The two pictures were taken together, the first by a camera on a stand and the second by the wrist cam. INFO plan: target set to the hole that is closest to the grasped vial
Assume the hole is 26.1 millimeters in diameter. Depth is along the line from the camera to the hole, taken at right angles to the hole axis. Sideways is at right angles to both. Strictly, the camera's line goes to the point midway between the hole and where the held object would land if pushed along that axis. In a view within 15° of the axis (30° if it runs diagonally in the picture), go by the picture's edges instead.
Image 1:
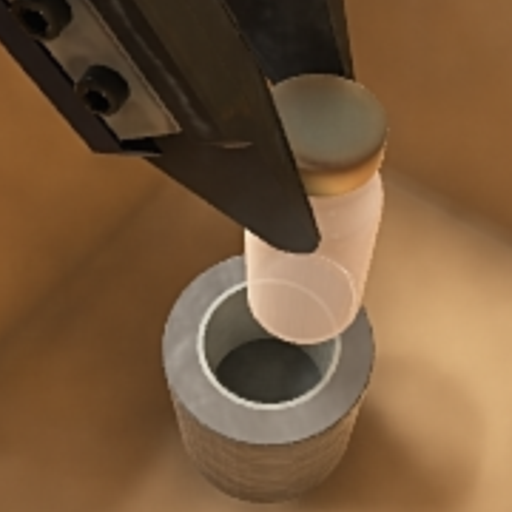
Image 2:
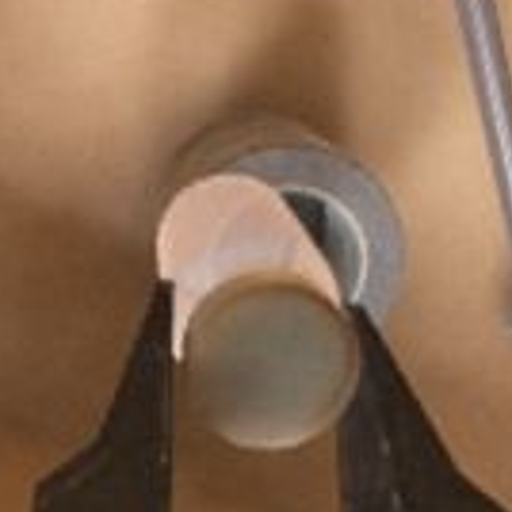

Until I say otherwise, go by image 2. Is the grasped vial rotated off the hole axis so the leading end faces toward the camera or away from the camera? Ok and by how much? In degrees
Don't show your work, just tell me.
0 degrees
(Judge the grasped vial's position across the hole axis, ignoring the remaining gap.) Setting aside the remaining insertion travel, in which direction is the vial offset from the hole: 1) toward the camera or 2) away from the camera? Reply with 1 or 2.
1
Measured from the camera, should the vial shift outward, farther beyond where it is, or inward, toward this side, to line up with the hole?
Outward
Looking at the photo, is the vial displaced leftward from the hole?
Yes
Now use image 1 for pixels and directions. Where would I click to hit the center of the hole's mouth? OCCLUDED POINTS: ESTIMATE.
(269, 340)
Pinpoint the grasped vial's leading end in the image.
(304, 295)
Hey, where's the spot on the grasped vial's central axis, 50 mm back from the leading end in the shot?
(320, 126)
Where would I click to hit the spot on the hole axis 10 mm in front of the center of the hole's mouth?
(270, 317)
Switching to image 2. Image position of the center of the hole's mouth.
(287, 266)
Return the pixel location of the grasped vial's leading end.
(227, 240)
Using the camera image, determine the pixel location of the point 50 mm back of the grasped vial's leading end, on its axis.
(271, 364)
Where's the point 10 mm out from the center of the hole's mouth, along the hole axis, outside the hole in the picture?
(298, 284)
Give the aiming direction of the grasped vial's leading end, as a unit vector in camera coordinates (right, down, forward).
[-0.11, -0.29, 0.95]
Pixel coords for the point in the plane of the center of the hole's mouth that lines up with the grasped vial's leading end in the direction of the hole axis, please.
(226, 238)
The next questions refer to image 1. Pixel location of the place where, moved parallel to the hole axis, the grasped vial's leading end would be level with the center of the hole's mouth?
(303, 298)
